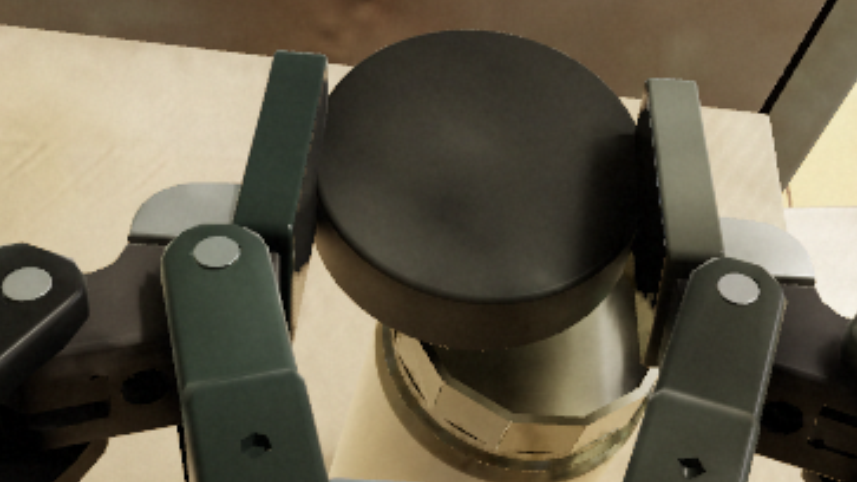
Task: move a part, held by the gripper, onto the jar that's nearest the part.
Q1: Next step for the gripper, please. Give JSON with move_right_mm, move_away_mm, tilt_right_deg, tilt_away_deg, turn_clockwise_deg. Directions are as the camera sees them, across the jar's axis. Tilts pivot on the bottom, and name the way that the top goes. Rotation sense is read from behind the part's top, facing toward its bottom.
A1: {"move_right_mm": 14.4, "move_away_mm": -6.2, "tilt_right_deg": 5, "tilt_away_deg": 0, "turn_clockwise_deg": 0}
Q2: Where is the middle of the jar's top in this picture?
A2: (543, 295)
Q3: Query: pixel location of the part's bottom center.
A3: (474, 208)
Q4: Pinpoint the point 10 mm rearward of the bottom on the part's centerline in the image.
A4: (481, 168)
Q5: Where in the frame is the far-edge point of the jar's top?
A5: (584, 189)
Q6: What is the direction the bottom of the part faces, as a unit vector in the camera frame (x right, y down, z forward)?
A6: [-0.18, 0.61, 0.77]
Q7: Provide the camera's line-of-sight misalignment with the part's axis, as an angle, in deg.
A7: 35
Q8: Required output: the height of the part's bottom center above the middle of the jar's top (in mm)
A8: 5.0
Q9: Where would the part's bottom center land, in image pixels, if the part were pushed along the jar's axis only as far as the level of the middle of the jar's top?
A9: (467, 225)
